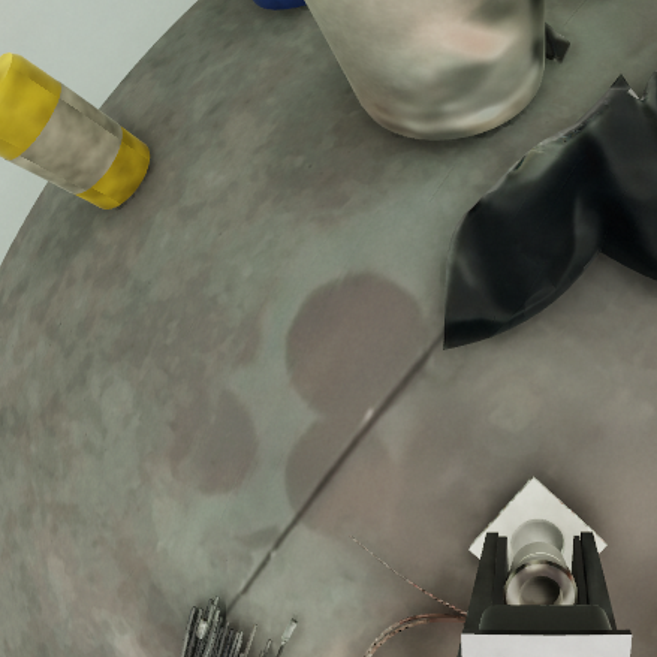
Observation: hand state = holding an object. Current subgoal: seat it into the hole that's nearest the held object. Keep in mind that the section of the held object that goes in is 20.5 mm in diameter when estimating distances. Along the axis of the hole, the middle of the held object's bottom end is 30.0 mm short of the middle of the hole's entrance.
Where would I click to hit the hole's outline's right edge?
[564, 546]

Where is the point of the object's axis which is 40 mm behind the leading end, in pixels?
[541, 593]

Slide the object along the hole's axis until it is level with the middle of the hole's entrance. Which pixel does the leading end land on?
[537, 553]

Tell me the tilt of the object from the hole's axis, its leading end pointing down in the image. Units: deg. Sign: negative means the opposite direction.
2

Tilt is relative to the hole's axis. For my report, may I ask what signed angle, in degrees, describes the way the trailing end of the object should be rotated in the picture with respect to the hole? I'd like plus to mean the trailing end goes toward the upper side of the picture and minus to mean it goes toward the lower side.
-2°

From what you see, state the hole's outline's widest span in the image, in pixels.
55 px

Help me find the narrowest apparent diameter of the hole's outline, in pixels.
53 px

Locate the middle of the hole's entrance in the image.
[537, 545]

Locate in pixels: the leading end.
[538, 568]

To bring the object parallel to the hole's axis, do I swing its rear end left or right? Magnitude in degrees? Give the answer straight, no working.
0°

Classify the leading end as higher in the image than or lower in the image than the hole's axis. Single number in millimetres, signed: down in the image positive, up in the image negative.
3.4

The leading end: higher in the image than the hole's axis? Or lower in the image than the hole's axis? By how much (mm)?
Lower, 3.4 mm

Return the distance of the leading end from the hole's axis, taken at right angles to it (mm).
3.4 mm
